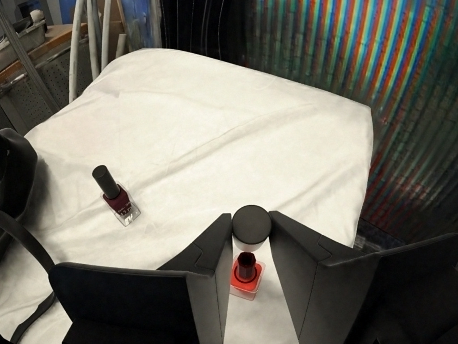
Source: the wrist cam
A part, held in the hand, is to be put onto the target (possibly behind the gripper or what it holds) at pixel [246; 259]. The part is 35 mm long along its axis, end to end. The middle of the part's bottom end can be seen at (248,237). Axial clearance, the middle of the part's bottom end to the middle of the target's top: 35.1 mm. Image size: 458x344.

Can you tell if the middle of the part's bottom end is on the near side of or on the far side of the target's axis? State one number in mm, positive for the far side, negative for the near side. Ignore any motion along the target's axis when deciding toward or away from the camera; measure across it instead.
0.6
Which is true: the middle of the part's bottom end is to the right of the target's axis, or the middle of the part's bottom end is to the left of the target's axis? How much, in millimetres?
right, 0.2 mm
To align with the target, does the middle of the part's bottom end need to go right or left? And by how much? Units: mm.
left, 0.2 mm
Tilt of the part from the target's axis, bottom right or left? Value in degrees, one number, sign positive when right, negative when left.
-1
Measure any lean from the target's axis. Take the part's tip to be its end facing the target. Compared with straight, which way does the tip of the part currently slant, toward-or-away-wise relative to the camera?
Away from the camera
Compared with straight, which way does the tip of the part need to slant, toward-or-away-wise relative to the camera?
Toward the camera
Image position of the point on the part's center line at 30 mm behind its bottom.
(251,226)
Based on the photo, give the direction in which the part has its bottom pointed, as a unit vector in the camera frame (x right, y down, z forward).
[0.04, 0.41, 0.91]
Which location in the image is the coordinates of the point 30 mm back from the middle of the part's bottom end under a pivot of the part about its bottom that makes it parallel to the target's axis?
(250,208)
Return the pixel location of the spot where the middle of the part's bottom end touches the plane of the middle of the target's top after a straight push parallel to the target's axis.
(246,258)
